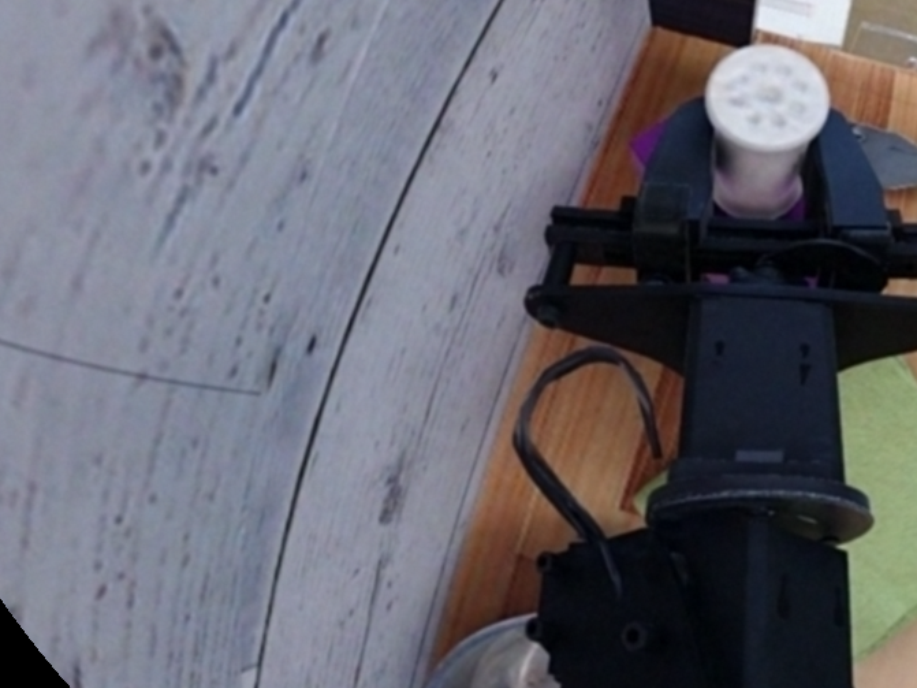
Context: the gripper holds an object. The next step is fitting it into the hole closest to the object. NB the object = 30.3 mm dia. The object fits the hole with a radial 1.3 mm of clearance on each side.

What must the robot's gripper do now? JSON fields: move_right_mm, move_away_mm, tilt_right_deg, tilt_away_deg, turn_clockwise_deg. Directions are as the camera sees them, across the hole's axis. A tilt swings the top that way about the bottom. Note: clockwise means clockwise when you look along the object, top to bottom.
{"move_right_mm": -0.1, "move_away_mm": 2.3, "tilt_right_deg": 2, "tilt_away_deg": -4, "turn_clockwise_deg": 0}
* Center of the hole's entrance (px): (756, 173)
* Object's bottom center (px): (755, 177)
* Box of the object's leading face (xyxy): [707, 134, 803, 222]
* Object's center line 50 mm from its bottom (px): (767, 95)
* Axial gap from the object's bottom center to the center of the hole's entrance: 3 mm
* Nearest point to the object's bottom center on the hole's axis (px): (756, 170)
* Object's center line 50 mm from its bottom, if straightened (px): (770, 107)
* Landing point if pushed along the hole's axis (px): (754, 180)
